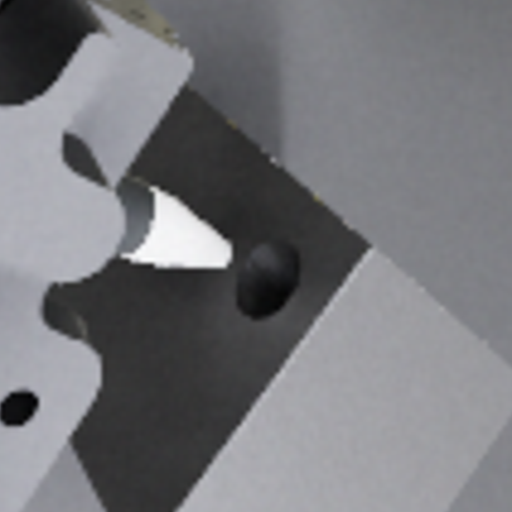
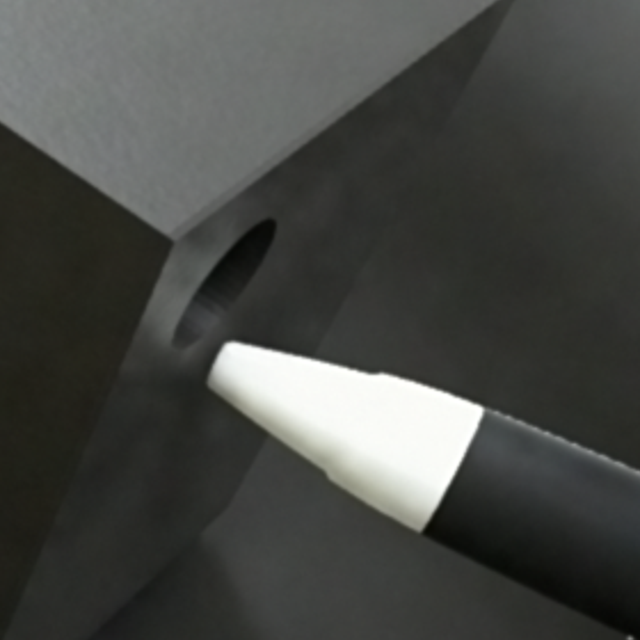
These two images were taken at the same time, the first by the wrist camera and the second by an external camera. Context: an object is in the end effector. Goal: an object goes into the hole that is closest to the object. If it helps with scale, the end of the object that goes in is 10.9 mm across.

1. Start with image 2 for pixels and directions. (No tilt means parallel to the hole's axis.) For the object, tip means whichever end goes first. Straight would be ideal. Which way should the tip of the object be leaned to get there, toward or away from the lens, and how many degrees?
Away from the lens, 6°
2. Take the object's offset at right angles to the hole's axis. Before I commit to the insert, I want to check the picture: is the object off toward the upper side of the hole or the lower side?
It's off toward the lower side in the picture.
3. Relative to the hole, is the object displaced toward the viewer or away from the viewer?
Away from the viewer
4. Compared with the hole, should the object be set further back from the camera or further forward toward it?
Further forward
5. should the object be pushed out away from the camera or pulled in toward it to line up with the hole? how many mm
pulled in toward the camera, 8.0 mm
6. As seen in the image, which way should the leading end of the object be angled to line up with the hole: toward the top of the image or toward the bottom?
top
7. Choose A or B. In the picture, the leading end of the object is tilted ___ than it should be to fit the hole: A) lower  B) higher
A
